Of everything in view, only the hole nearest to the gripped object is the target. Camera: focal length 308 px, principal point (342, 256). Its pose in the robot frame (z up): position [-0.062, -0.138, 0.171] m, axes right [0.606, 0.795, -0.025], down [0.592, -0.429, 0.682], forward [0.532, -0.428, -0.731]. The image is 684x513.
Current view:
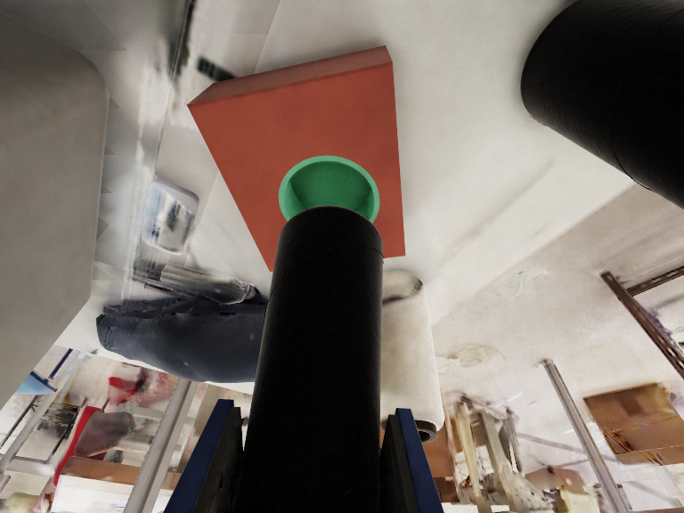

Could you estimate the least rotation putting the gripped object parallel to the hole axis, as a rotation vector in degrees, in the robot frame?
[-1, 0, 0]
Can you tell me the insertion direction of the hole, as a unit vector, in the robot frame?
[0.00, 0.00, -1.00]
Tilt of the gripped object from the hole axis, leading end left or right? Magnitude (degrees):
right, 1°
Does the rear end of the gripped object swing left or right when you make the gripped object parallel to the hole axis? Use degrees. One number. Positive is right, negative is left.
+1
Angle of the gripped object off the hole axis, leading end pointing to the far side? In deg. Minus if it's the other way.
-1
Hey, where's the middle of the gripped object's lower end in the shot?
(331, 243)
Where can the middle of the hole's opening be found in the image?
(329, 203)
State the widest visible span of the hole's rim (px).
91 px
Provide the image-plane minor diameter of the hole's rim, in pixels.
77 px
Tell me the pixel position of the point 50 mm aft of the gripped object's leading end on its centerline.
(321, 343)
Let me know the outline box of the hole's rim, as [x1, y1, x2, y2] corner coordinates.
[283, 160, 374, 238]
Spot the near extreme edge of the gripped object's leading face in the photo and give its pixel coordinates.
(335, 203)
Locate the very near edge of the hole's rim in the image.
(332, 160)
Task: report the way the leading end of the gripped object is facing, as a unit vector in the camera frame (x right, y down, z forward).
[0.04, -0.69, 0.72]
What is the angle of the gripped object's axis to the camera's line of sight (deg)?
42°
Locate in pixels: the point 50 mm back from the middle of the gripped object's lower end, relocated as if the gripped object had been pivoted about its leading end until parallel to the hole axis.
(323, 342)
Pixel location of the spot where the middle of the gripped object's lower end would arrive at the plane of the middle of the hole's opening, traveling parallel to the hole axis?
(334, 204)
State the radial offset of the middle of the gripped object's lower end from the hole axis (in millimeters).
2.6 mm
